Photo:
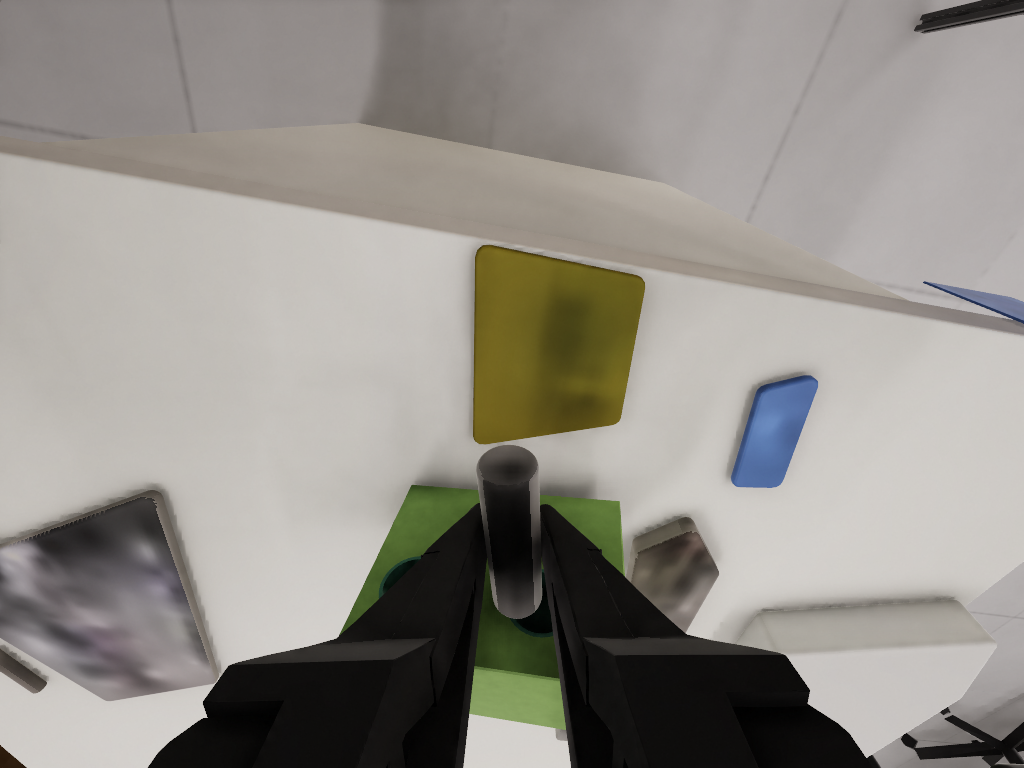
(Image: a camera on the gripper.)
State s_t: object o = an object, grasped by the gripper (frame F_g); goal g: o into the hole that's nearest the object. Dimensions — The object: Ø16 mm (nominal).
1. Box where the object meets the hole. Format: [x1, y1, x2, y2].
[380, 420, 640, 680]
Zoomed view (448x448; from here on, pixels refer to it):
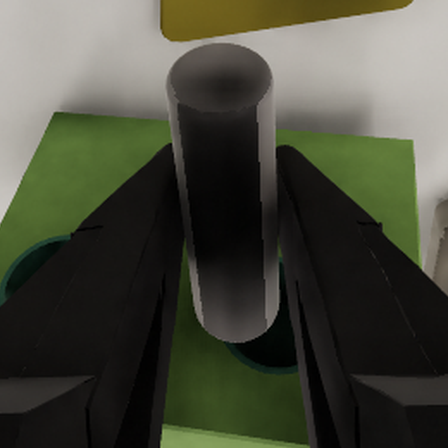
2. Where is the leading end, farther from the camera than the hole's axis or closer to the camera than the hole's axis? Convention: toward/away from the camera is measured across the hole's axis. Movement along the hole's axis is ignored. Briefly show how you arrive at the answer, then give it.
Leading end at [237, 305], hole at [277, 311]
Gap along the axis ≈ 5.6 mm
Pushed straight in, it lands at [238, 322]
Its miss has a component of 8.2 px closer to the camera
Scale that way ≈ 4.98 px/mm
Offset = 8.2 / 4.98 = 1.6 mm
Final answer: Closer
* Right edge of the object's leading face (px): [279, 302]
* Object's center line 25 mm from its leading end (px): [230, 220]
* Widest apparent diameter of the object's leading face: 84 px
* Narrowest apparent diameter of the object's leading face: 79 px
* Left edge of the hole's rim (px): [223, 314]
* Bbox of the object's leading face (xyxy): [195, 267, 279, 346]
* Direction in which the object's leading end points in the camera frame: [0.05, 0.85, 0.53]
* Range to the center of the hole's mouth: 16.2 cm
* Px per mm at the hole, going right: 5.1
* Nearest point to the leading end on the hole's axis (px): [277, 294]
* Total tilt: 0 degrees
